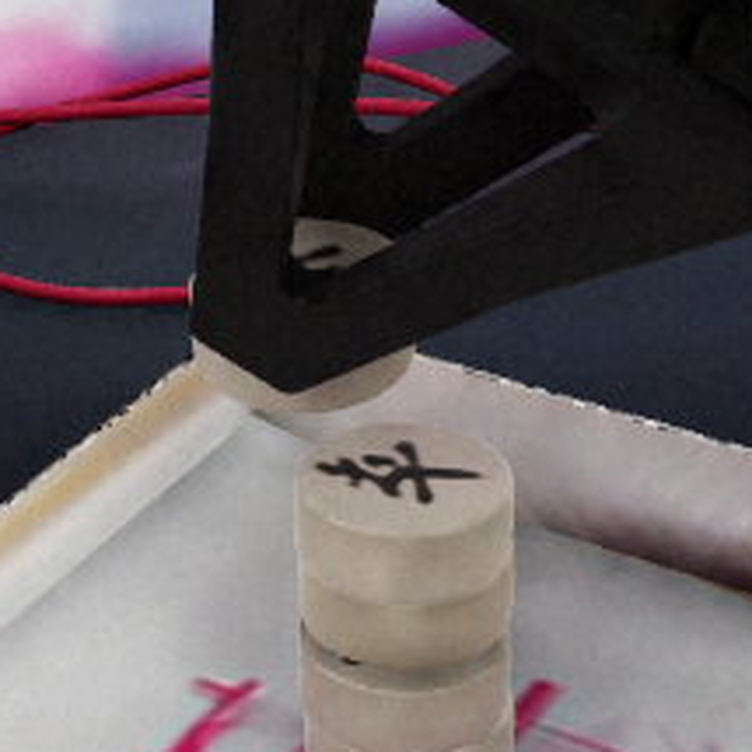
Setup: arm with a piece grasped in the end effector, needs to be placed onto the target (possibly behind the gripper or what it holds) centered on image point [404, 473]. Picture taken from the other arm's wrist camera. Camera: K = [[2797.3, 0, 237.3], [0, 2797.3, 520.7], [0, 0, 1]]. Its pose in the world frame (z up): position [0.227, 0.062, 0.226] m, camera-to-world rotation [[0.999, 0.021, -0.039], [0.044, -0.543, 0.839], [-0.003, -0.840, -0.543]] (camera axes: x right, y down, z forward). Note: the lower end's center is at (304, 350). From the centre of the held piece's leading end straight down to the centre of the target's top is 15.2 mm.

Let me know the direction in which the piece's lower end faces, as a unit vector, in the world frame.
[0.03, 0.11, -0.99]

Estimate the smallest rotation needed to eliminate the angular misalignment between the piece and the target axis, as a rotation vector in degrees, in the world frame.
[-6, 2, 0]

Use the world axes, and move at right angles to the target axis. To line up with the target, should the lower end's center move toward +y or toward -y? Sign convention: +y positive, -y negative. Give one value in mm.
-2.7

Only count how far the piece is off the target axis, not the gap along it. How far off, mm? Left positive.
12.2 mm

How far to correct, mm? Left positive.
-12.2 mm

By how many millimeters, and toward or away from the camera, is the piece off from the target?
2.7 mm away from the camera.

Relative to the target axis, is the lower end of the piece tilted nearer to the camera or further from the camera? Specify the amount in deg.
further, 6°

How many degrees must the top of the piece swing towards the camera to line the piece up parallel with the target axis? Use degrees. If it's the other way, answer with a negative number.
-6

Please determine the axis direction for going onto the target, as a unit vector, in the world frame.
[0.00, 0.00, -1.00]
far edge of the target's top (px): (404, 417)
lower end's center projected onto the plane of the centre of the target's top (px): (303, 459)
